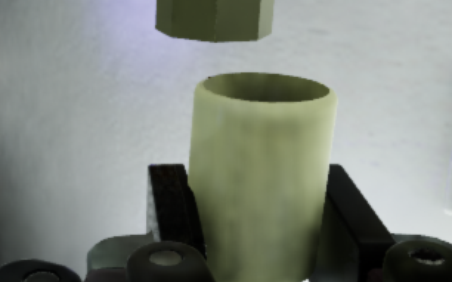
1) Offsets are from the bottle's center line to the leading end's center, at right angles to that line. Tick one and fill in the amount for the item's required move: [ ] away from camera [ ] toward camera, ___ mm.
Away from camera, 5.5 mm
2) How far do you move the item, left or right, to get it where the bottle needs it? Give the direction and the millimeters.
10.0 mm left
